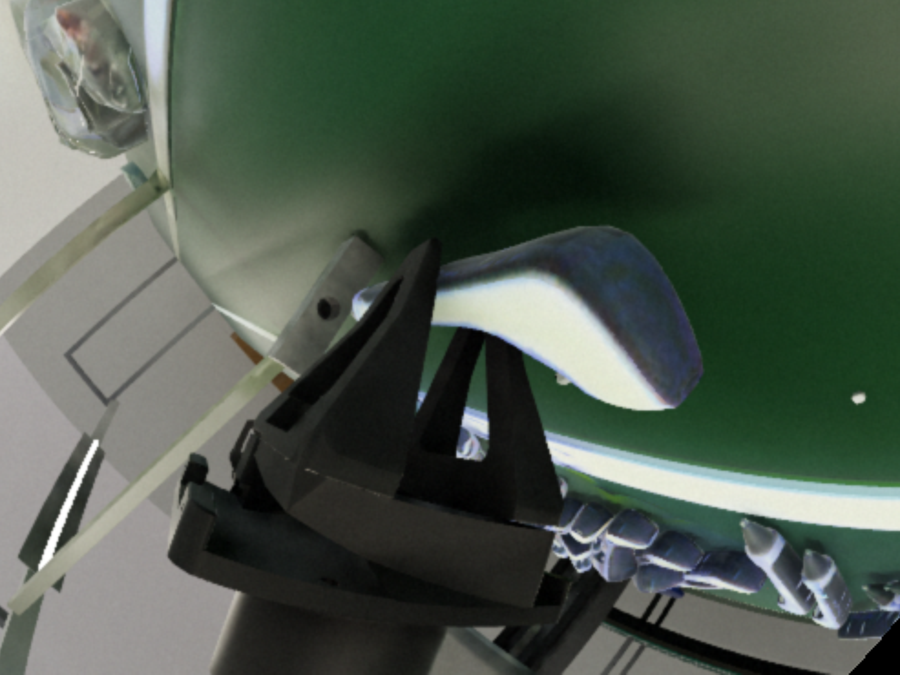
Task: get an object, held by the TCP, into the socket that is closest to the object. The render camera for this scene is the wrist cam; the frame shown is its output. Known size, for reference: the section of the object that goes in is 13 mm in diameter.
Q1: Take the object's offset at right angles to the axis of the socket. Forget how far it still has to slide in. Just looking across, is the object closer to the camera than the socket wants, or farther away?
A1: farther away

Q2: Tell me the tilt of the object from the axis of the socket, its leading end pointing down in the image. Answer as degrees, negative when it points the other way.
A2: 1

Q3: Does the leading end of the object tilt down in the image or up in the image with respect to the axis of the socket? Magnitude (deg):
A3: Down, 1 deg

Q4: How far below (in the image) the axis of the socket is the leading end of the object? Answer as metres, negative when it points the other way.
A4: 0.0037

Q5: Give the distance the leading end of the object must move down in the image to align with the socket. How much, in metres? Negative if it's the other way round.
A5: -0.0037

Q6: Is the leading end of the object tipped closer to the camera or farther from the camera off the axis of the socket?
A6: Farther

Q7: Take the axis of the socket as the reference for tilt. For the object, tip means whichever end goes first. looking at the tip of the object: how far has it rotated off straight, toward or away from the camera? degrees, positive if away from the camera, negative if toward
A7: +2°

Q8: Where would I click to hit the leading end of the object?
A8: [353, 312]

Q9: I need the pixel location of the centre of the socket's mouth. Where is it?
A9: [328, 308]

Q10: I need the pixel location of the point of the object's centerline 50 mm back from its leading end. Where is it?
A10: [386, 307]

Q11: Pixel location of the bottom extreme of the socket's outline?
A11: [330, 320]

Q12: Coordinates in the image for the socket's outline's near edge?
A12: [317, 309]

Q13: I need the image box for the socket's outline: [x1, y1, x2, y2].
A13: [316, 296, 340, 320]

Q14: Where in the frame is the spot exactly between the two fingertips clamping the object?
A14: [461, 265]

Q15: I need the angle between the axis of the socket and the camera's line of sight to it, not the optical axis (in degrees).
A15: 16 deg

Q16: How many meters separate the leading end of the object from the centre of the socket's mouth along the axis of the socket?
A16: Can't tell exactly at this size: roughly 0.0070 to 0.0330 m. A closer look would help.
